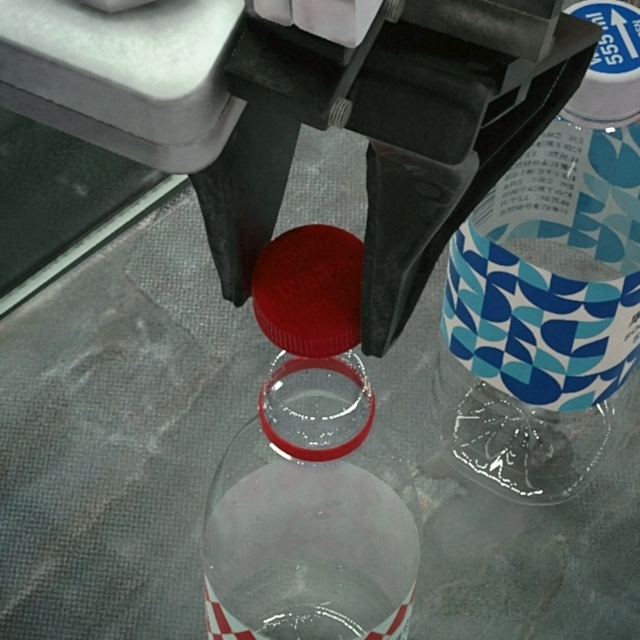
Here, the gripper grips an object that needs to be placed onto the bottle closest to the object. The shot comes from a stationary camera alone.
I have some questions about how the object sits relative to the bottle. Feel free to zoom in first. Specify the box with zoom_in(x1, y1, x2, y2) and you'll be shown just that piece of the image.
zoom_in(140, 200, 420, 480)
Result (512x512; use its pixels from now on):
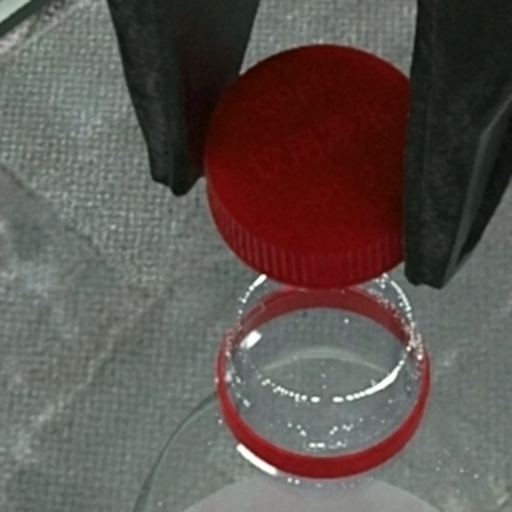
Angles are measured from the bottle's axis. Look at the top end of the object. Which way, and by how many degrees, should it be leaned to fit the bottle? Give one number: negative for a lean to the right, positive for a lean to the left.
-4°
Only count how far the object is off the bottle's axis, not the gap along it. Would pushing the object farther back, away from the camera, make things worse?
No
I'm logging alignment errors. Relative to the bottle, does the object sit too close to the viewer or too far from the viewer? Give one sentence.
It sits too close to the viewer.
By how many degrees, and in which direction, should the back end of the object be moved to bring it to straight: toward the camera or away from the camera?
9°, away from the camera
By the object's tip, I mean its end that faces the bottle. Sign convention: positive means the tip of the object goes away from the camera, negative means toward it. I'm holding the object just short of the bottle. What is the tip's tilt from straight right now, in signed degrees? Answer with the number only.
9
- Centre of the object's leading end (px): (324, 183)
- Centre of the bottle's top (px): (325, 325)
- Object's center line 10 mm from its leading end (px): (320, 145)
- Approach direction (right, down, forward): [-0.02, 0.57, 0.82]
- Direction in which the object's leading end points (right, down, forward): [0.05, 0.44, 0.90]
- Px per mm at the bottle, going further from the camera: 6.5
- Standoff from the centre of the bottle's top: 33.9 mm
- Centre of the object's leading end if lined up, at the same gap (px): (331, 174)
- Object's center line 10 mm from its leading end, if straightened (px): (326, 134)
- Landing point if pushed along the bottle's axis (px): (319, 334)
